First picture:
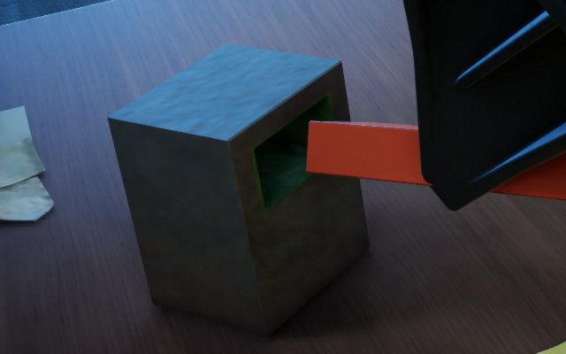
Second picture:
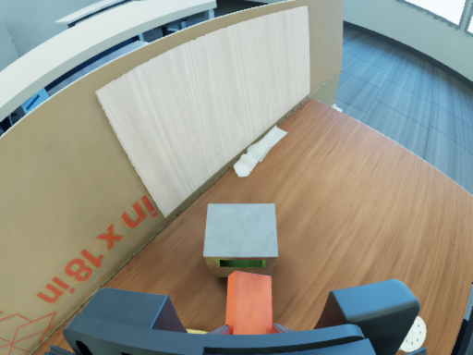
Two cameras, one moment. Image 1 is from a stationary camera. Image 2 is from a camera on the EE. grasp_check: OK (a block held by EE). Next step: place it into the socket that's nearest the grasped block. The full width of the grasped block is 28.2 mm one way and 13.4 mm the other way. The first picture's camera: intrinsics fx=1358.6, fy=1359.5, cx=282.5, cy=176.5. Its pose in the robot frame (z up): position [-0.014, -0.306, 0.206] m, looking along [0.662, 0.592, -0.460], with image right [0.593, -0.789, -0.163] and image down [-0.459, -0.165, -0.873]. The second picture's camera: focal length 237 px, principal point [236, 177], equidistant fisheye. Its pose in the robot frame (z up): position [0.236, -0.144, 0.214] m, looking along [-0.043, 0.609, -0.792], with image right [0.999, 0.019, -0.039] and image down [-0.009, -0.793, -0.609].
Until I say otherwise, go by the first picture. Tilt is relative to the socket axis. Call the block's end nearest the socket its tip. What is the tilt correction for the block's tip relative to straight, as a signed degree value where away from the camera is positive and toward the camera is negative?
-3°
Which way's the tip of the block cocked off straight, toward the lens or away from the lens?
Away
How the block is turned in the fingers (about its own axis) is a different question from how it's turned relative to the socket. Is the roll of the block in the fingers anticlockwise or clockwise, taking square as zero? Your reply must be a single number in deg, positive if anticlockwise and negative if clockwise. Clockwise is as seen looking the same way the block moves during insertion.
-28
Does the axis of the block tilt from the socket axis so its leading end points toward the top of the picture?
no
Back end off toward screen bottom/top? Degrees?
Toward screen top, 4°
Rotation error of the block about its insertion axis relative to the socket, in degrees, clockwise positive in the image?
+26
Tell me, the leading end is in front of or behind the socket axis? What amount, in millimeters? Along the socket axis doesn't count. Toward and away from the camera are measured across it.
behind, 5 mm
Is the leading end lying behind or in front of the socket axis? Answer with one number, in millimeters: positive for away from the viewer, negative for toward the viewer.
5
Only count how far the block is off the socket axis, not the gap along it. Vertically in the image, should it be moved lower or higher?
Lower
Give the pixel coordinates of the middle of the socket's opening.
[297, 151]
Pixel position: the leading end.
[339, 146]
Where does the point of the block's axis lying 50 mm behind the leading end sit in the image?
[502, 161]
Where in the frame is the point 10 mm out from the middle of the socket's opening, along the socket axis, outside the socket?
[327, 157]
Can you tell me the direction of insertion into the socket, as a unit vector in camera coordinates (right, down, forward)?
[-0.79, -0.16, 0.59]
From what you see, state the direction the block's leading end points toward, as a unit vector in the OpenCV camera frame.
[-0.76, -0.09, 0.64]
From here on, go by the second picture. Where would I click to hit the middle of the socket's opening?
[240, 263]
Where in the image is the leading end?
[249, 276]
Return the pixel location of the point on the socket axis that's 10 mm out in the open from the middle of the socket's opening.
[240, 276]
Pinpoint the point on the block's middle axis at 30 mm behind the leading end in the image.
[249, 316]
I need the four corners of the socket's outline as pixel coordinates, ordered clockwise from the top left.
[217, 259], [264, 259], [262, 267], [219, 266]
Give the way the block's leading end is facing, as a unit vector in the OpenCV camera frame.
[0.03, -0.73, 0.68]
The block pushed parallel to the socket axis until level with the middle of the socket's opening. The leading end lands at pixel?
[249, 263]
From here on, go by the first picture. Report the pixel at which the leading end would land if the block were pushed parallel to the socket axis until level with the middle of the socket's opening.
[311, 141]
